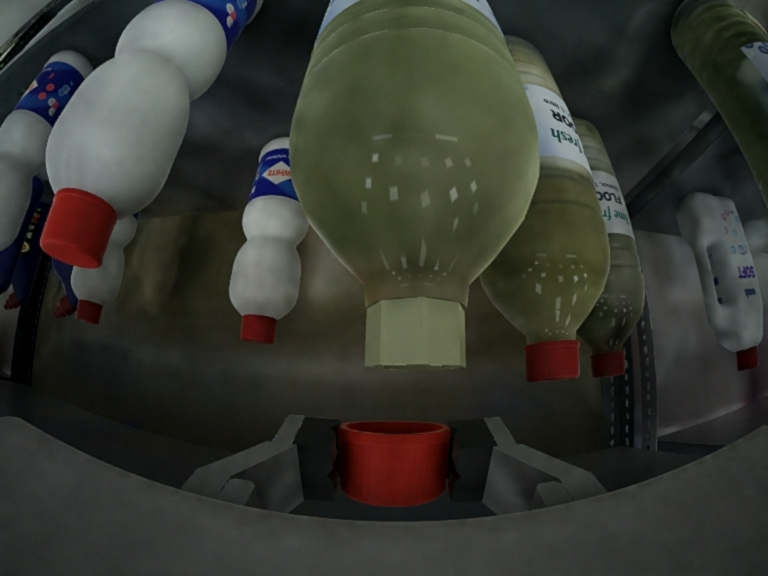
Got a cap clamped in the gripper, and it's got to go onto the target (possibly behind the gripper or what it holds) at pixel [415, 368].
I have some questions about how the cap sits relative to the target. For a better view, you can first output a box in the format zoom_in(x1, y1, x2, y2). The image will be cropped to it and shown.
zoom_in(260, 310, 490, 540)
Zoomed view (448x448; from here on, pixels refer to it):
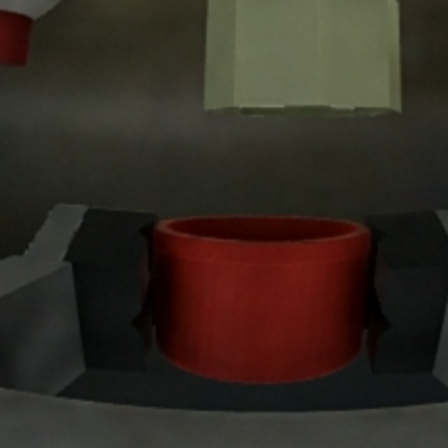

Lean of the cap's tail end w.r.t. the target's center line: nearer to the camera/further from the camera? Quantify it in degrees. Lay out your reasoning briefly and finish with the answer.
If it were straight, the cap would be seen about 97° from end-on
It's seen about 97° from end-on
Its tail end leans 97 - 97 = 0°
So: 0°
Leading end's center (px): (261, 227)
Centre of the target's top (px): (302, 113)
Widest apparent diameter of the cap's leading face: 221 px
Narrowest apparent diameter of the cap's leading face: 28 px
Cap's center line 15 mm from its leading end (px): (259, 327)
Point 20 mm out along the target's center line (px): (299, 266)
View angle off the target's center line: 86°
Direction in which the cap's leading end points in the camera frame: [0.02, -0.96, 0.29]
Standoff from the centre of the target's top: 16.0 mm
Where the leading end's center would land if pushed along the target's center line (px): (264, 116)
